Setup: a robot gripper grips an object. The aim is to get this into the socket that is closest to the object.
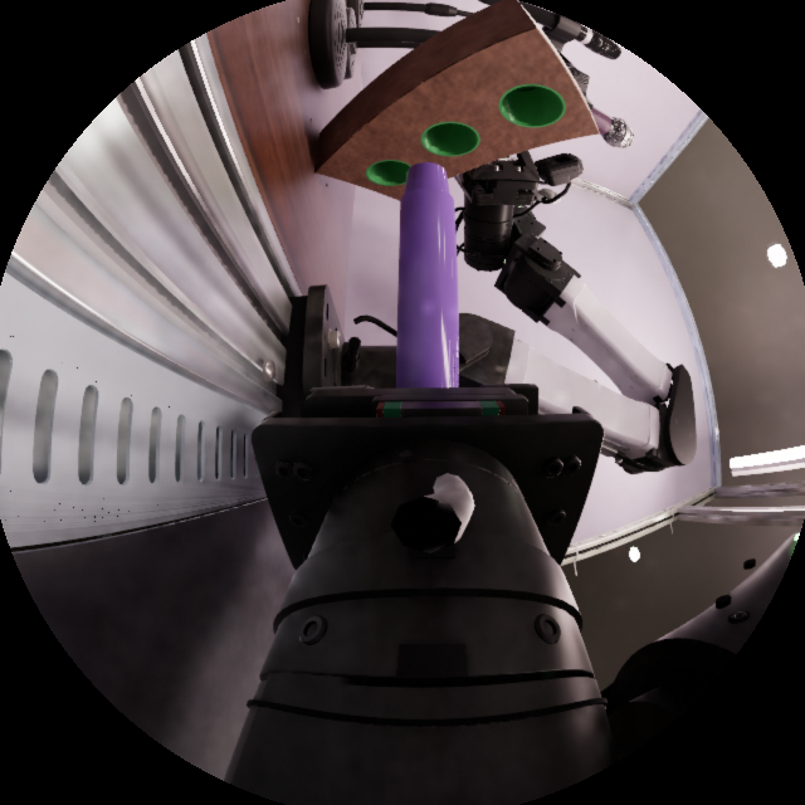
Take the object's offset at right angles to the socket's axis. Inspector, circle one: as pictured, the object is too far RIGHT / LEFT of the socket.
Left

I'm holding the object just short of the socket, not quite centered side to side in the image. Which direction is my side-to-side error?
Leftward.

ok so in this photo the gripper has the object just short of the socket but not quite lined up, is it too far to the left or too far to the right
too far to the left

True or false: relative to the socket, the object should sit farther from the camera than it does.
True
